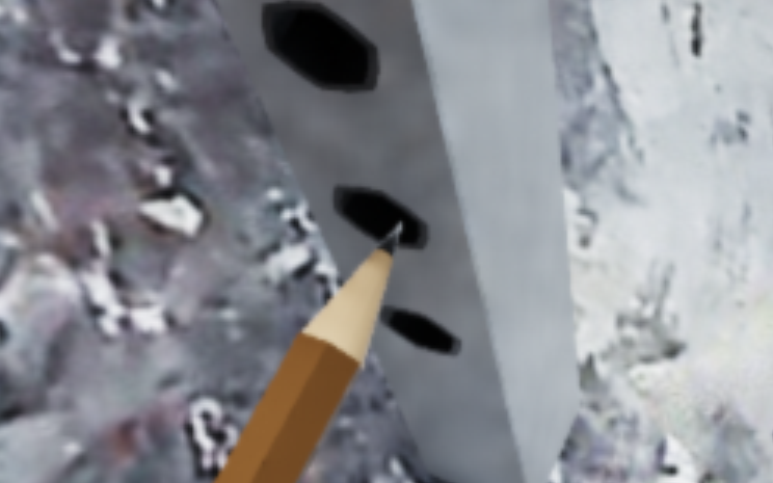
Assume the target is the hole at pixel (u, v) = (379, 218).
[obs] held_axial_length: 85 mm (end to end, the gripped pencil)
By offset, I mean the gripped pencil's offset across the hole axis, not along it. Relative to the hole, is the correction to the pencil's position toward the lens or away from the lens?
Away from the lens
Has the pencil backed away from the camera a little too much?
No
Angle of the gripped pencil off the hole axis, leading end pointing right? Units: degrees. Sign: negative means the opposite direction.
1
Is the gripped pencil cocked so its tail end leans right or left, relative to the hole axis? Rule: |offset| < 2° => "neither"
neither
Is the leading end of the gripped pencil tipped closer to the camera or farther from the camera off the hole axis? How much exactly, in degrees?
Closer, 6°
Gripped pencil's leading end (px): [402, 221]
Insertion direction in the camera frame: [0.47, -0.81, 0.35]
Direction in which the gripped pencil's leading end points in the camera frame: [0.50, -0.83, 0.25]
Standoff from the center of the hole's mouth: 6.1 mm
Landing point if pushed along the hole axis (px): [428, 172]
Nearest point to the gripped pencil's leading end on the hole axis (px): [356, 261]
